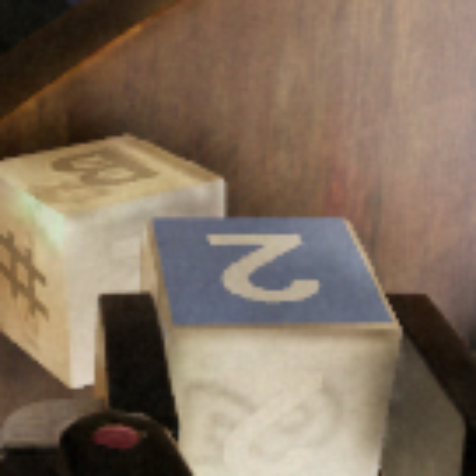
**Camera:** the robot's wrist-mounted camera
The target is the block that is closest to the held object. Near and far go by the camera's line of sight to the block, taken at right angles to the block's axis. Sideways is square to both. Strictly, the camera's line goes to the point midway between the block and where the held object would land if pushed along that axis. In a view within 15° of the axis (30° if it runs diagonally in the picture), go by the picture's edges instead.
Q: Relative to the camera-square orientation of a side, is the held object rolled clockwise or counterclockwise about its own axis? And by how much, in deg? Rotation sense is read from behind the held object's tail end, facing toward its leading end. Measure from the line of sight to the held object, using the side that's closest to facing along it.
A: Clockwise, 19°

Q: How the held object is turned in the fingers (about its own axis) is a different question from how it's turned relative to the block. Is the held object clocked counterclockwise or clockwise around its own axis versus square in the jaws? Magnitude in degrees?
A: 0°

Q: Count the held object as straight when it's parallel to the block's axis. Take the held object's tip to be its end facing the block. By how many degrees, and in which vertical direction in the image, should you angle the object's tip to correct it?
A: 22° down

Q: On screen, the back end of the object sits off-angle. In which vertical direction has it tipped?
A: Down

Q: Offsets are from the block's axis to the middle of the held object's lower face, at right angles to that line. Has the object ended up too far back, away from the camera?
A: Yes

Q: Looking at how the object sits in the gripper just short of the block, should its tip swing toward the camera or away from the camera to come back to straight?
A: Its tip should swing 17° toward the camera.

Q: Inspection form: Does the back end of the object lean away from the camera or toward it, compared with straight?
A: The back end leans 17° toward the camera.

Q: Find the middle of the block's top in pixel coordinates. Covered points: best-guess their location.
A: (149, 284)

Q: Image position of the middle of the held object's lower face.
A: (237, 303)

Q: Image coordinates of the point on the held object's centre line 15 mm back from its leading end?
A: (254, 361)

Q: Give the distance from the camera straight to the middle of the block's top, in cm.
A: 19.7 cm

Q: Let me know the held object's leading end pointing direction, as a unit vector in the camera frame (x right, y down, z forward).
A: [-0.05, -0.47, 0.88]

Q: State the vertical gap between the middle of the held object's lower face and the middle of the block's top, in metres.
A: 0.0156 m

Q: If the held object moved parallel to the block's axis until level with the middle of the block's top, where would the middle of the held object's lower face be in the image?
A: (178, 268)

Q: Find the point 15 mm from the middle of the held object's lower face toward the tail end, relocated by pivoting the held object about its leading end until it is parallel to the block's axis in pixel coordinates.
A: (302, 341)
